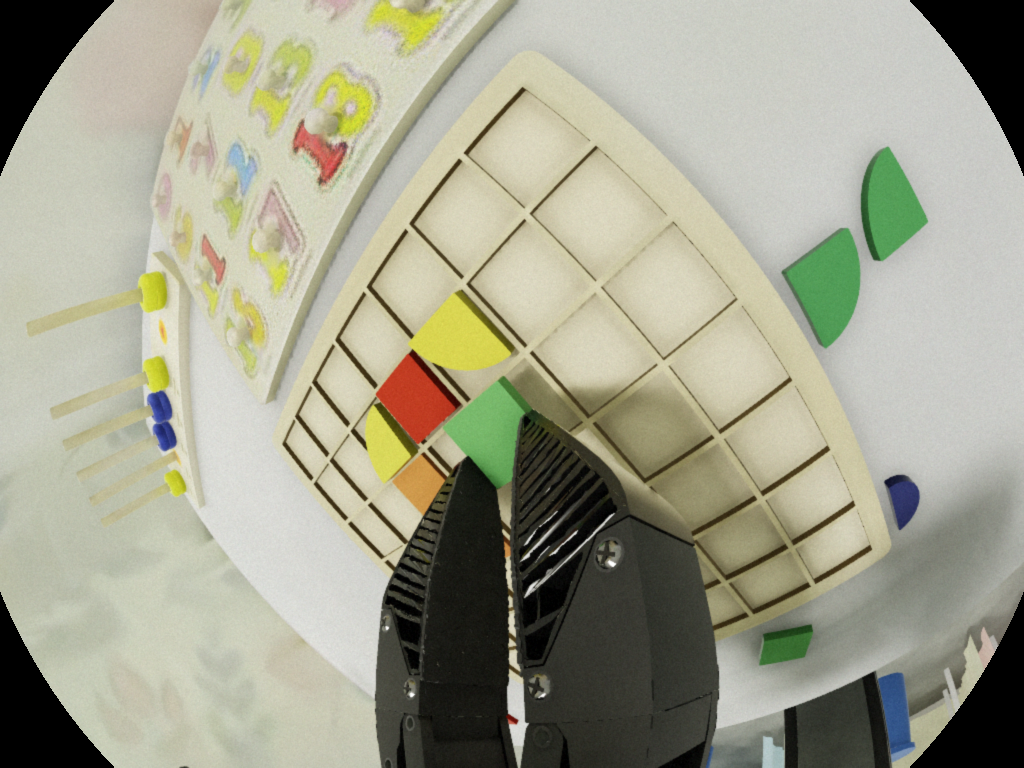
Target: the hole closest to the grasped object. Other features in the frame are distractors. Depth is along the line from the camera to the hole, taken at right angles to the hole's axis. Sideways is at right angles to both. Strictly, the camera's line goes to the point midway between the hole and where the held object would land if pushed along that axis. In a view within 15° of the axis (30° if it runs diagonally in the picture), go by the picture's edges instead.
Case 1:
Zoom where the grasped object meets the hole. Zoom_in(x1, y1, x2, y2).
zoom_in(430, 330, 620, 520)
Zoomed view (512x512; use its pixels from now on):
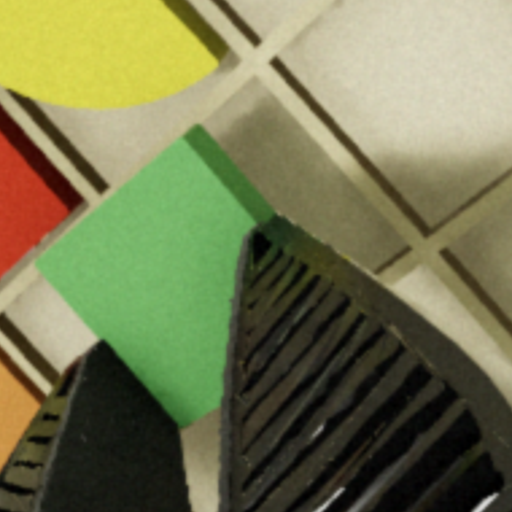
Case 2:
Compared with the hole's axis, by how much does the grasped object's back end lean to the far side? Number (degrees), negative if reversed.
-1
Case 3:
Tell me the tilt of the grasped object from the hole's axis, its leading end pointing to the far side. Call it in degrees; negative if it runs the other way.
1
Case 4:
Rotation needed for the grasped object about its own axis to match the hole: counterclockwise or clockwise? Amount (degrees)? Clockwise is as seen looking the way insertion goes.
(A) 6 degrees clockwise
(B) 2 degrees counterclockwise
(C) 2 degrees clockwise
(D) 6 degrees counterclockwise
B
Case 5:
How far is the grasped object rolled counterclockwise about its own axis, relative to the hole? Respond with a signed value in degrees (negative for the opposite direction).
-2
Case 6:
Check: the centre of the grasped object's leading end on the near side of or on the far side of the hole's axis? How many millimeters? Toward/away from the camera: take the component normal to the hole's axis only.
far side, 2.4 mm
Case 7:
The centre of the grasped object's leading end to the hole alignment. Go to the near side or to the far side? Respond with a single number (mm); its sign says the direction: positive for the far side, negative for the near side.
-2.4
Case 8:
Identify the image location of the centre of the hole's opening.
(255, 228)
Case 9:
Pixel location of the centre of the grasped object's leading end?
(196, 275)
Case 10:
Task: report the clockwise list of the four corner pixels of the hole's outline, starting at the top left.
(109, 207), (255, 72), (414, 250), (254, 364)
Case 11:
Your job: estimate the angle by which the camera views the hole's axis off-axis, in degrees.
31 degrees
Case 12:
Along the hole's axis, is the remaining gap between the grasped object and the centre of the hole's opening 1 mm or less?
no
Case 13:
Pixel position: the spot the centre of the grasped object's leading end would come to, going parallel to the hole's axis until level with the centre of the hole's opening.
(233, 231)
